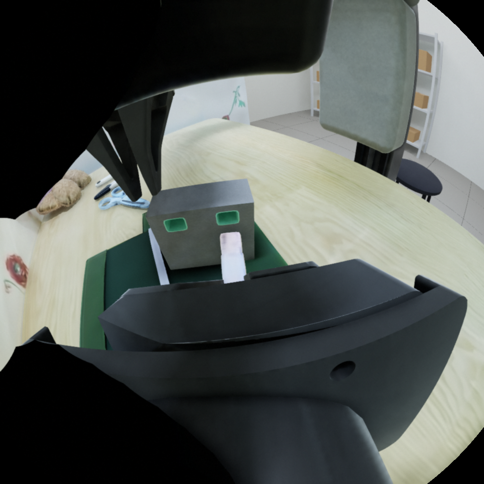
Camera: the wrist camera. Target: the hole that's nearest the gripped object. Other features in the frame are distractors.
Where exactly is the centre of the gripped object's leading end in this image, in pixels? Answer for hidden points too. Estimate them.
[230, 235]

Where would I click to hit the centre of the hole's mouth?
[227, 218]

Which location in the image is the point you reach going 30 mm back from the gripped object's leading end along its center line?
[233, 270]

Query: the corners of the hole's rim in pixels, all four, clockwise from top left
[216, 213], [237, 210], [238, 222], [218, 225]

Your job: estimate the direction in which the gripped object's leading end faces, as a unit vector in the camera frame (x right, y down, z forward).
[-0.11, -0.77, 0.63]

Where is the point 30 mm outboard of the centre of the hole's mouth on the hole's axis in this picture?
[231, 247]

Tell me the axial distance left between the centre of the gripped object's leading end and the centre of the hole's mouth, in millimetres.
14.2 mm

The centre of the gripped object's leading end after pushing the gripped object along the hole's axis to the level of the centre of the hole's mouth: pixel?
[228, 222]

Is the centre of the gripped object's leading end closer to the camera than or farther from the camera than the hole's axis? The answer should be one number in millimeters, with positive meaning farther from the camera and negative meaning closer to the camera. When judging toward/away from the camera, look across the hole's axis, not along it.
4.3

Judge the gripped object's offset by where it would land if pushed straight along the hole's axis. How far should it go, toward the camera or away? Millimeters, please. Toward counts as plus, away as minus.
+4.3 mm

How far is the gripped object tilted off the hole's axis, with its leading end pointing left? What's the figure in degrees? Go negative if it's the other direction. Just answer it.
-1

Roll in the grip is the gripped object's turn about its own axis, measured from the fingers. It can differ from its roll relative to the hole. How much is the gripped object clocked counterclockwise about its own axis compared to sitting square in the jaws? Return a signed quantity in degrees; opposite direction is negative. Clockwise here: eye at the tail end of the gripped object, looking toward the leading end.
-6

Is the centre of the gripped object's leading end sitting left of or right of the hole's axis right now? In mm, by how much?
Right, 0.2 mm

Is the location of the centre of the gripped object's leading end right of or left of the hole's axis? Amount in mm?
Right, 0.2 mm
